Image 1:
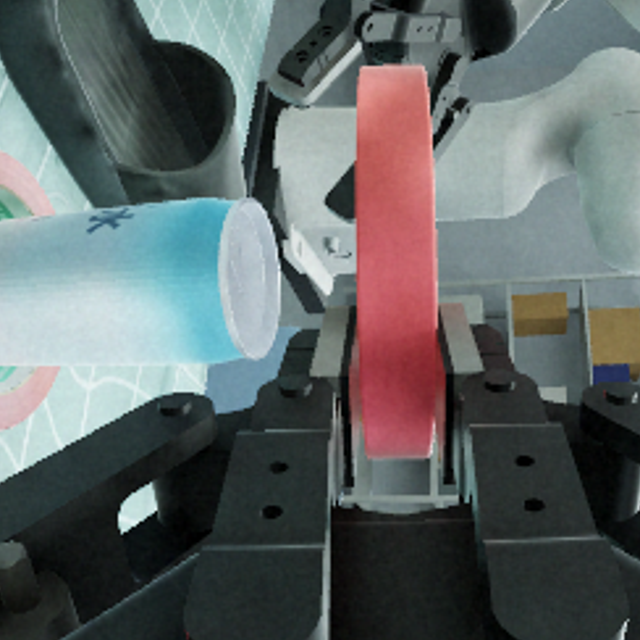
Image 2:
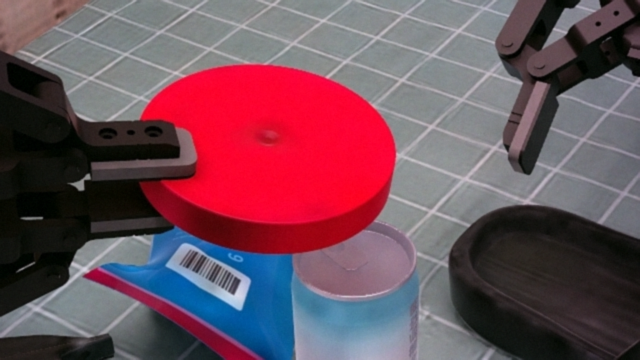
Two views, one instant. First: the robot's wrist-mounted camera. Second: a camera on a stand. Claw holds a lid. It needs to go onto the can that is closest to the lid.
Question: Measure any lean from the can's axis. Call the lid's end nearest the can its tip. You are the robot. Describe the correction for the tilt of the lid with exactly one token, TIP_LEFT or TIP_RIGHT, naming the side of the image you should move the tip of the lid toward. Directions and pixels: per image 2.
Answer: TIP_RIGHT
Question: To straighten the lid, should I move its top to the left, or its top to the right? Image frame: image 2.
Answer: Top to the left
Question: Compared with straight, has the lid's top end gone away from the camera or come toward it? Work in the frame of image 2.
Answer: Toward
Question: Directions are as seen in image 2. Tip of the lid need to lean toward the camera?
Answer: Yes
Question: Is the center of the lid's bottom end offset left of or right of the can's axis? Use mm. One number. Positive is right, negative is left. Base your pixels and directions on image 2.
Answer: -33.3
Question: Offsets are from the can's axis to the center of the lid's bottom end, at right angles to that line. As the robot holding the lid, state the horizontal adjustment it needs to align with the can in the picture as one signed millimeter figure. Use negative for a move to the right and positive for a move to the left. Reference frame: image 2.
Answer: -33.3 mm
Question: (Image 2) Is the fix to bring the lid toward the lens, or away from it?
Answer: Toward the lens, 5.4 mm.
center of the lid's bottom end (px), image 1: (366, 262)
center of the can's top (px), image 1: (256, 278)
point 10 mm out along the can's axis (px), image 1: (287, 276)
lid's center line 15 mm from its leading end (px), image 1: (426, 261)
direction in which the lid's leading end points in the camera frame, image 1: [-1.00, 0.02, 0.03]
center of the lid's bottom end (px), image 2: (264, 168)
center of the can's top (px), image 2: (354, 255)
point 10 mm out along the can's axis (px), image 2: (354, 236)
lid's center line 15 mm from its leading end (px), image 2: (267, 137)
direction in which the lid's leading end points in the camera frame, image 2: [-0.11, 0.77, 0.63]
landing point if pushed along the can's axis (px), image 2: (270, 251)
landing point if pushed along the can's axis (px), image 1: (213, 271)
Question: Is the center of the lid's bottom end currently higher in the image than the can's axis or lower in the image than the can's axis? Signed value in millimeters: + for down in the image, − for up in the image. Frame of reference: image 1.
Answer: -2.5
